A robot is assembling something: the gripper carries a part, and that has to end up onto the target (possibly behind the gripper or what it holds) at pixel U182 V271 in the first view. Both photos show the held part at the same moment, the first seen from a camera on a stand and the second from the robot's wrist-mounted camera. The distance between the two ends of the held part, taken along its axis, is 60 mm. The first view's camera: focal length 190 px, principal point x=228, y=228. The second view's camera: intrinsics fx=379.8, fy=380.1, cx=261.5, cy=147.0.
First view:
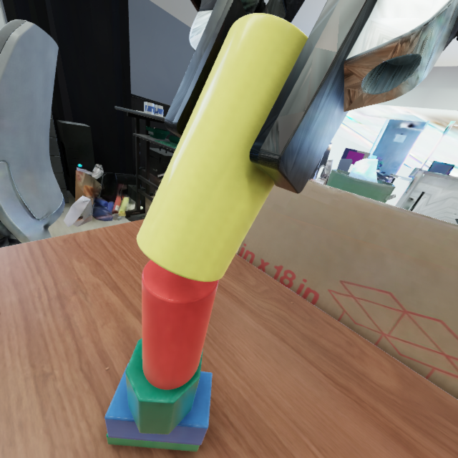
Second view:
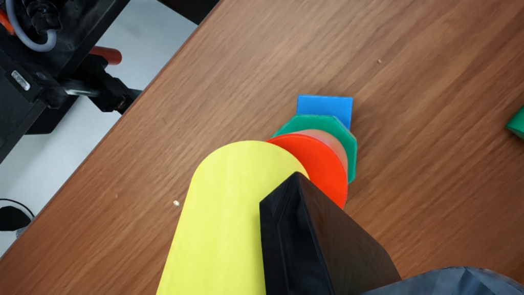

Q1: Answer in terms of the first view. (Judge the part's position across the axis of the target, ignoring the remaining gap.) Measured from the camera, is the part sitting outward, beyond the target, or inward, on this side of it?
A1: Inward

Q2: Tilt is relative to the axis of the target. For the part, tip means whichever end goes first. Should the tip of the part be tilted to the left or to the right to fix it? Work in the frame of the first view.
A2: The tip should be tilted to the right.

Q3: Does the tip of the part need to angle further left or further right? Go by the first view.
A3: Further right

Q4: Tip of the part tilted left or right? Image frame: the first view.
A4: Left

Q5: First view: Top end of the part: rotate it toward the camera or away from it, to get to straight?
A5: Toward

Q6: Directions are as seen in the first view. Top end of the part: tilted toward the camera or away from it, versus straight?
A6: Away

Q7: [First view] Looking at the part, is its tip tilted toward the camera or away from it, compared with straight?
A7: toward
